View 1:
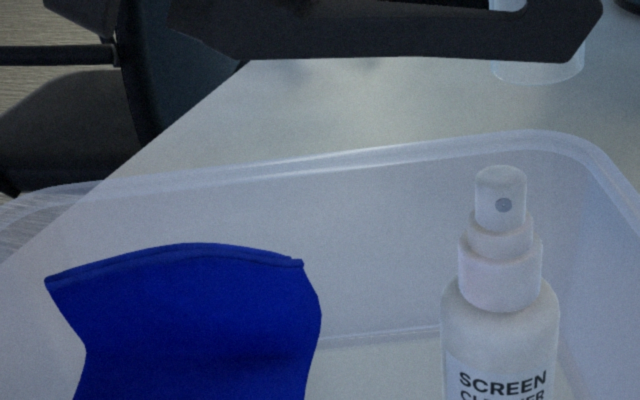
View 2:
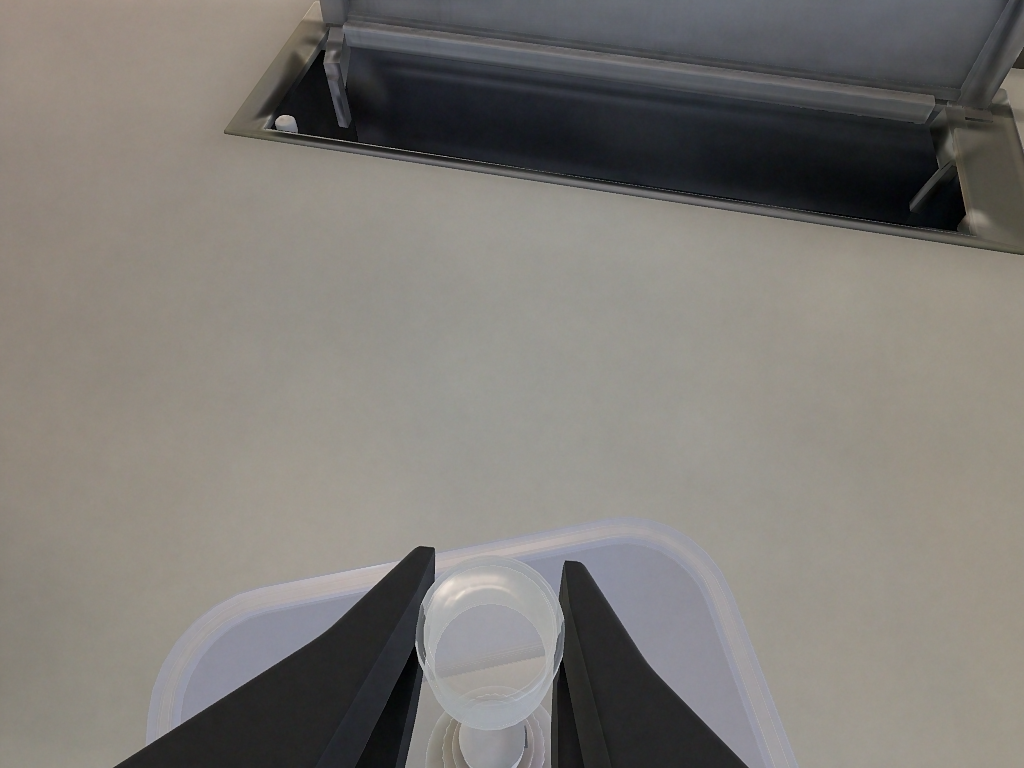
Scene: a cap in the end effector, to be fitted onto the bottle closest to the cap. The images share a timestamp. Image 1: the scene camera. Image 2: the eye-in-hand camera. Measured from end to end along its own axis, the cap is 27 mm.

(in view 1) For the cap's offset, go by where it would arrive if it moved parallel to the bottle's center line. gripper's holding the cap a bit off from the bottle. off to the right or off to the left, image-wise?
to the right
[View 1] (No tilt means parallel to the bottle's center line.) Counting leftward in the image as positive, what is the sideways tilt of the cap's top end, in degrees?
2°
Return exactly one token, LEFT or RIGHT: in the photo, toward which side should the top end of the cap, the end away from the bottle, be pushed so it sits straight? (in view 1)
RIGHT
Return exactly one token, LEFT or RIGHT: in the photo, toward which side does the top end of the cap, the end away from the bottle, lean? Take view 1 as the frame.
LEFT
